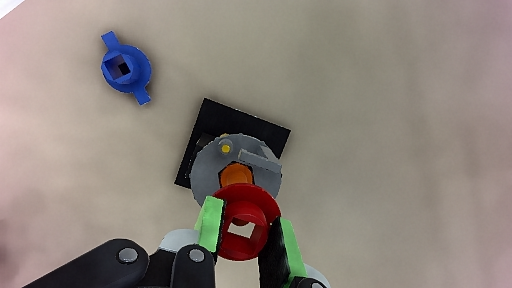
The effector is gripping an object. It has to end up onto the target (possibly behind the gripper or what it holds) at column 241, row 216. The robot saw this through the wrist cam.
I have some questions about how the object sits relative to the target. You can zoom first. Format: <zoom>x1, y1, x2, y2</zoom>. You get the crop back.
<zoom>200, 170, 310, 280</zoom>
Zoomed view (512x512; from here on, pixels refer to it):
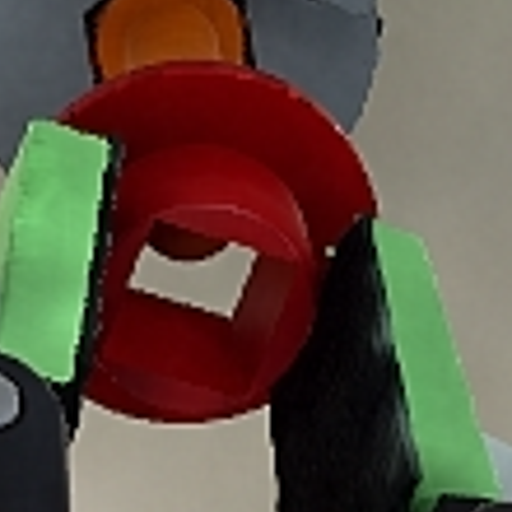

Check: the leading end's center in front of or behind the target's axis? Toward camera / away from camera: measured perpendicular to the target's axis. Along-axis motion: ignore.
behind

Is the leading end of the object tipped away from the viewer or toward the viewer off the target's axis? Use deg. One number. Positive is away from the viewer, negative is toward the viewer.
0
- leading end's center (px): (191, 235)
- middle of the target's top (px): (190, 215)
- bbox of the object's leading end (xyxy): [3, 57, 373, 404]
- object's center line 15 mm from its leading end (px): (199, 305)
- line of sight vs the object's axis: 26 deg
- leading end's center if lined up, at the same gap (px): (191, 216)
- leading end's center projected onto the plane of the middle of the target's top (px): (191, 233)
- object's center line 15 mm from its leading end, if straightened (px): (199, 306)
